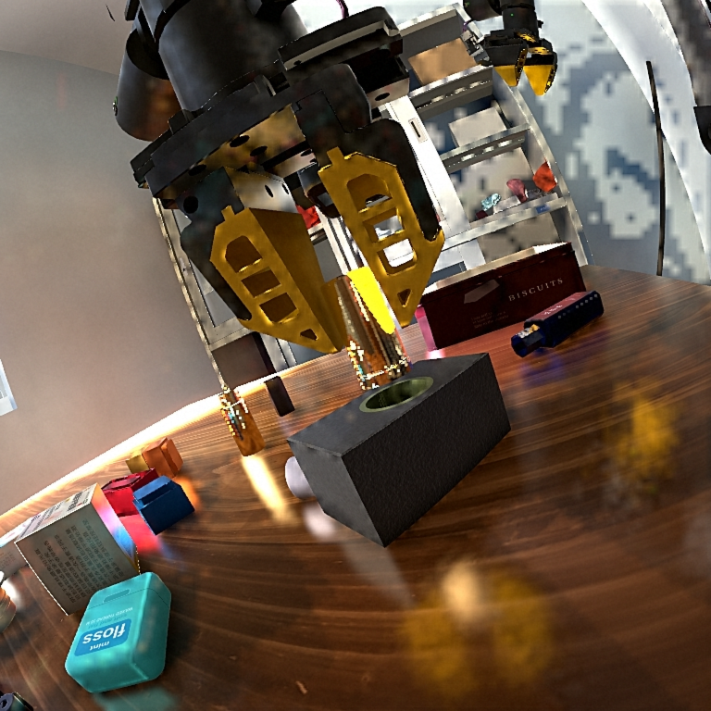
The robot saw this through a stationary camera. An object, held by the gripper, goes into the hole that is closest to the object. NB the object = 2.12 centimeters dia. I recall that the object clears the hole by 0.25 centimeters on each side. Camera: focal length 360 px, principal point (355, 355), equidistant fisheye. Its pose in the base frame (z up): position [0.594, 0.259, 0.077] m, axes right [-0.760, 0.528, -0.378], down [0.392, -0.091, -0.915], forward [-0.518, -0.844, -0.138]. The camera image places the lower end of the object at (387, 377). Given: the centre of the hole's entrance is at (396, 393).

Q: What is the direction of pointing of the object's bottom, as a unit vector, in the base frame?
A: [0.00, 0.02, -1.00]
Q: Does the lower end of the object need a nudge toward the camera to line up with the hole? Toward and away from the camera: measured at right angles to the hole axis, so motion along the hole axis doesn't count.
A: No
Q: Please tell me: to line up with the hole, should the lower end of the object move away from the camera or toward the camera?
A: Away
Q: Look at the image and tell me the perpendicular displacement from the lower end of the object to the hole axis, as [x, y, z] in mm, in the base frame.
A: [-2.7, -2.3, 0.0]
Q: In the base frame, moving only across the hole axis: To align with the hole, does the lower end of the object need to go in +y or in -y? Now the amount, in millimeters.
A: -y, 2 mm
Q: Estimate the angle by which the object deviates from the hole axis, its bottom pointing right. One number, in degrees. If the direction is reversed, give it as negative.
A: 1
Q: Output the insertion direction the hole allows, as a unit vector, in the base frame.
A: [0.00, 0.00, -1.00]
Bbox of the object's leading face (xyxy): [361, 365, 413, 389]
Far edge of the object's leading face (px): (385, 372)
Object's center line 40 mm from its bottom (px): (346, 279)
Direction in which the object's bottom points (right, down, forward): [0.39, 0.91, 0.12]
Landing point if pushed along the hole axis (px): (395, 396)
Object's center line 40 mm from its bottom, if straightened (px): (347, 278)
